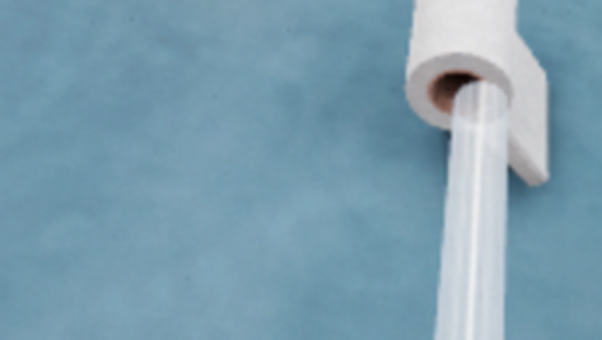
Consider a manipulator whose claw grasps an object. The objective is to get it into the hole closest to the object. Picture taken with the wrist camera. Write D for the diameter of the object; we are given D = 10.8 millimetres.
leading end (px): (481, 103)
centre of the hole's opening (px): (459, 93)
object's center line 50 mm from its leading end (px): (472, 285)
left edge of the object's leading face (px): (454, 101)
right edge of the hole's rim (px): (487, 95)
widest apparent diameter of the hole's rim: 57 px
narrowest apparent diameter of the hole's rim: 41 px
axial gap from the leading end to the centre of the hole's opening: 2.3 mm
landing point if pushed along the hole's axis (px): (481, 95)
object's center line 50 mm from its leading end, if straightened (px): (470, 304)
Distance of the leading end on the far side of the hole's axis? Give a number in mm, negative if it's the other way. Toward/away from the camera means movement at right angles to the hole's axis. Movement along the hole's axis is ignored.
0.4
